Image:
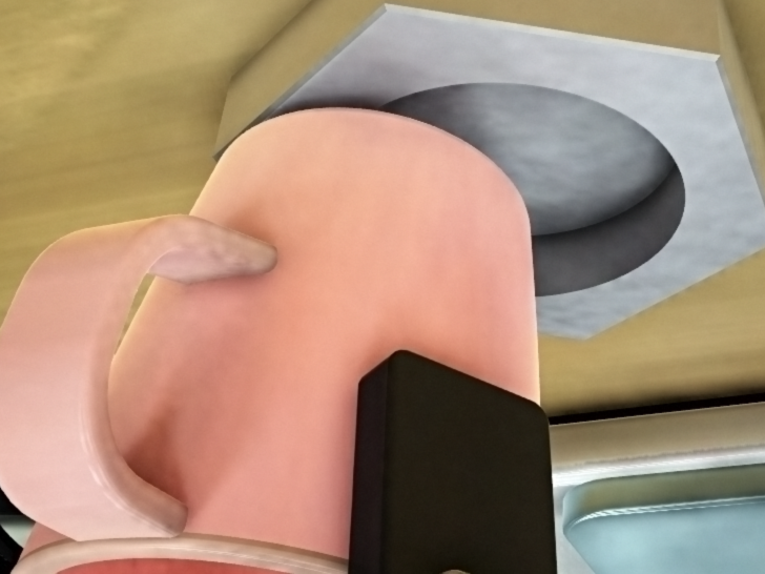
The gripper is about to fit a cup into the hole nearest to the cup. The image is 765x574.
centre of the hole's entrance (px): x=501, y=202
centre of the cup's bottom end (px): x=373, y=205
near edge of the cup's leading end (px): x=376, y=104
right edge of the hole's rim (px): x=681, y=219
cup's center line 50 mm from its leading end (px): x=302, y=524
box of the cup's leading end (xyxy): [218, 102, 530, 292]
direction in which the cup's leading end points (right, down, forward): [0.14, -0.78, 0.61]
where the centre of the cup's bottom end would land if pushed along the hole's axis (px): x=376, y=185
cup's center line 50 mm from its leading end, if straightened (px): x=330, y=528

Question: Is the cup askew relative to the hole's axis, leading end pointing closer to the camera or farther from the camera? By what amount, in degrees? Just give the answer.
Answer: 0°

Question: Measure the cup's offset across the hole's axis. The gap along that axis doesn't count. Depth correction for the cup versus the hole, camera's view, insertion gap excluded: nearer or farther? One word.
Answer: farther

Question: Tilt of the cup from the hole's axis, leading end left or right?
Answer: right

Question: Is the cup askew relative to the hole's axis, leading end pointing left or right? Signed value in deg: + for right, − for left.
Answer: 4
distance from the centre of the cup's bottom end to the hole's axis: 19.2 mm
